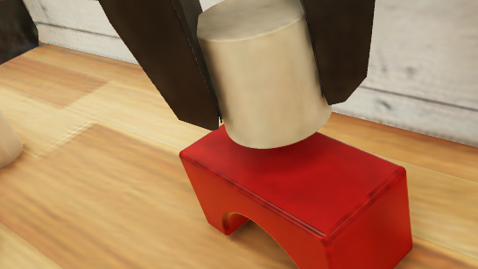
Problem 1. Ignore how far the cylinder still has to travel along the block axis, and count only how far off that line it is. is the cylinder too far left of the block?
no
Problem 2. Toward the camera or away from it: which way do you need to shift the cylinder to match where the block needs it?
Toward
